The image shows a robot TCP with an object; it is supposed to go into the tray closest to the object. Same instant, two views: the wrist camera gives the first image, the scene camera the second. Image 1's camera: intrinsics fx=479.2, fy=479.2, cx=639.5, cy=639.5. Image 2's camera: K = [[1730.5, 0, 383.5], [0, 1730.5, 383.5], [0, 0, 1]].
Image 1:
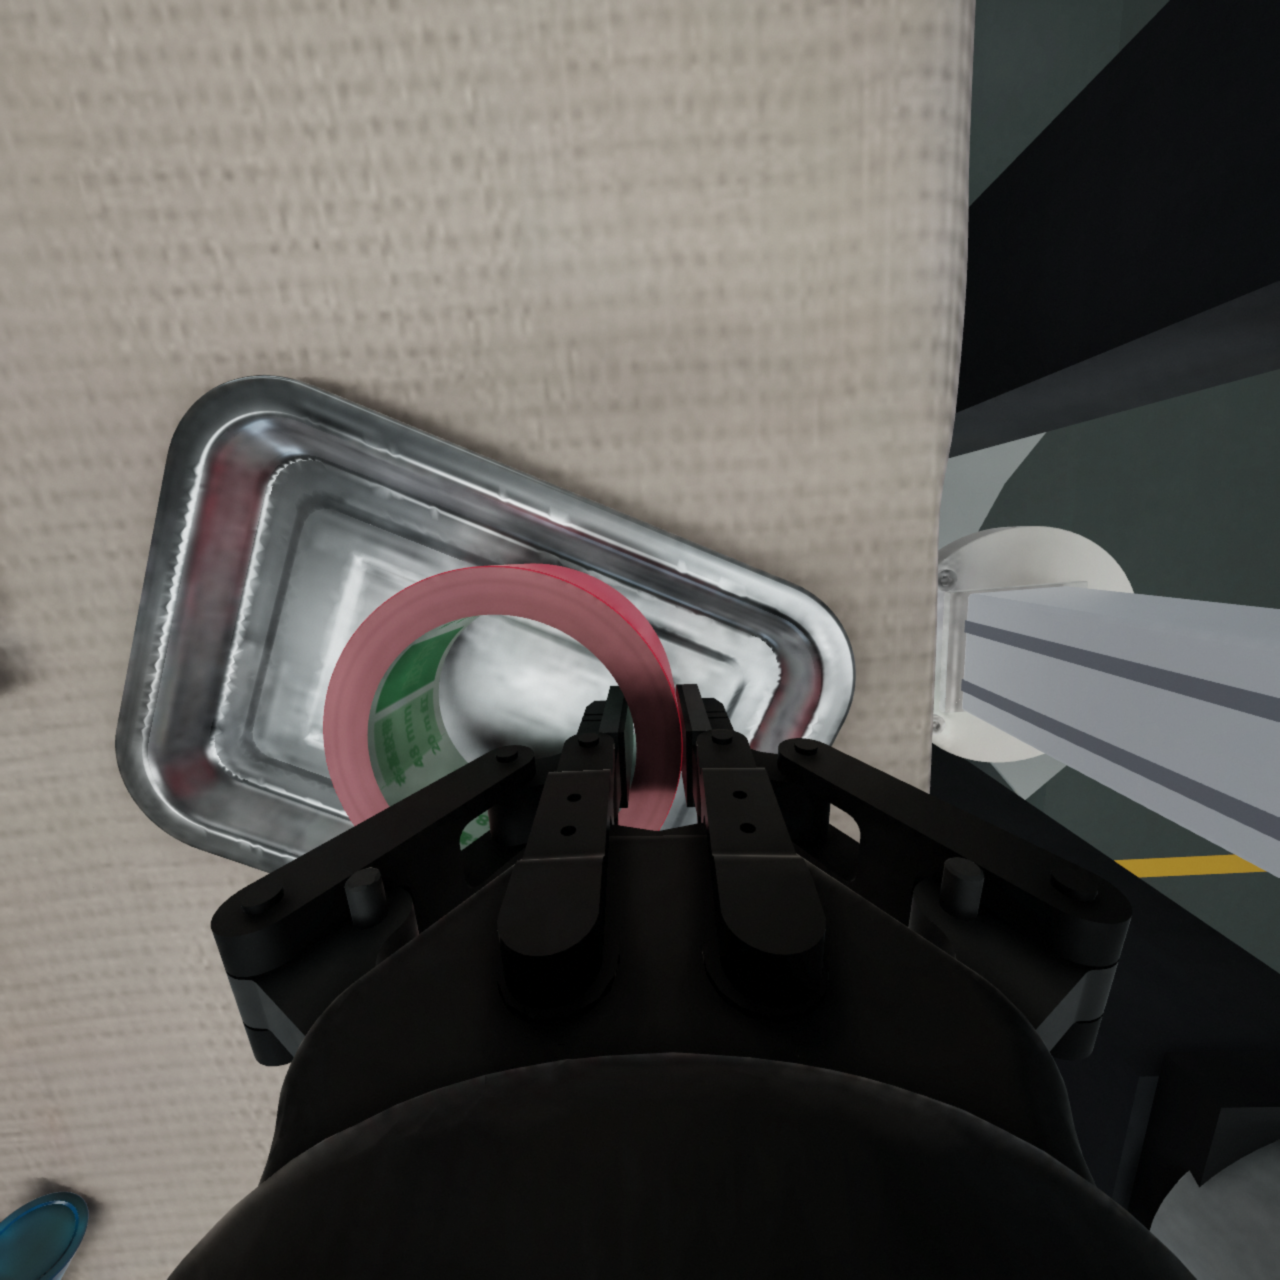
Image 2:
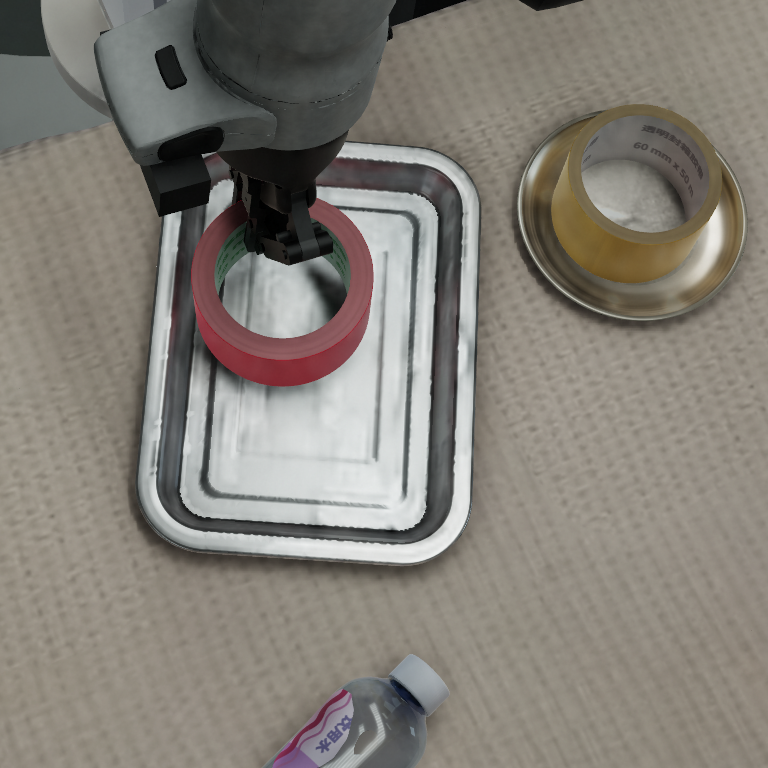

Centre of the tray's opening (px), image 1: [476, 726]
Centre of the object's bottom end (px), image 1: [539, 700]
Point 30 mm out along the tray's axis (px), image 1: [444, 761]
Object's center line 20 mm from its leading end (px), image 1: [525, 718]
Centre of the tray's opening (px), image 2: [314, 339]
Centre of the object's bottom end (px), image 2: [283, 304]
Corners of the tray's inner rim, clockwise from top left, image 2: [189, 145], [463, 167], [449, 546], [152, 526]
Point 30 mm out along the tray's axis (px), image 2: [317, 319]
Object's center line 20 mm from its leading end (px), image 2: [282, 291]
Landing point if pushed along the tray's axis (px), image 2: [282, 305]
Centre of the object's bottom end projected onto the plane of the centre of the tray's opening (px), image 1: [540, 698]

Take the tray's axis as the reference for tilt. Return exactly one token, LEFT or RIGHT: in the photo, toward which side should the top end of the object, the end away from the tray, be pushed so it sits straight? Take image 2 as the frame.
RIGHT

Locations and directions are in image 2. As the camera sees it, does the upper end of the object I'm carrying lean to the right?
No

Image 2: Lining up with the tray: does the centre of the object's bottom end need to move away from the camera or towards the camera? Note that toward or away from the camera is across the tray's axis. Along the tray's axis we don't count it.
Towards

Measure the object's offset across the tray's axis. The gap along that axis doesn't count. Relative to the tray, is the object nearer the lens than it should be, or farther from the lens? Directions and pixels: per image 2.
Farther

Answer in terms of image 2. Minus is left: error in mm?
-20.2 mm

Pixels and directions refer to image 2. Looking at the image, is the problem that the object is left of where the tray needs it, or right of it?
It's left of it.

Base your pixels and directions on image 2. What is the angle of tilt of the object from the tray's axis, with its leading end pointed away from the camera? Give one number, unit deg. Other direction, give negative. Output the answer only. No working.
1.4
